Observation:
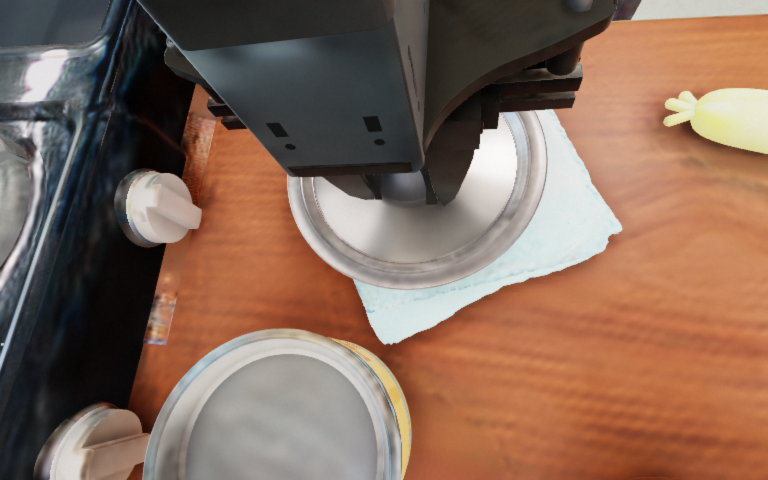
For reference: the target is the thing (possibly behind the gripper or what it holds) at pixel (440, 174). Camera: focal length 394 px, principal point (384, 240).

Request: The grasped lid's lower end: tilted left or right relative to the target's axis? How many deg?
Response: right, 3°
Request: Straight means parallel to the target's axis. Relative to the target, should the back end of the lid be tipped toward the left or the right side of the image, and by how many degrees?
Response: Toward the right side, 3 degrees
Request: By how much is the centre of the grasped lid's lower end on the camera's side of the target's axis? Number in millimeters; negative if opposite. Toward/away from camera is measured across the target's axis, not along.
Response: 0.6
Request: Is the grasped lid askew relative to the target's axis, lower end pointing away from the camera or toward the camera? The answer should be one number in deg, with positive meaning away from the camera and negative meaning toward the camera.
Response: 0
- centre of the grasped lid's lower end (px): (410, 164)
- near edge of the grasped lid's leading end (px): (418, 269)
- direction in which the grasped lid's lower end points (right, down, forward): [0.20, 0.28, 0.94]
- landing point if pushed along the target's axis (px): (412, 178)
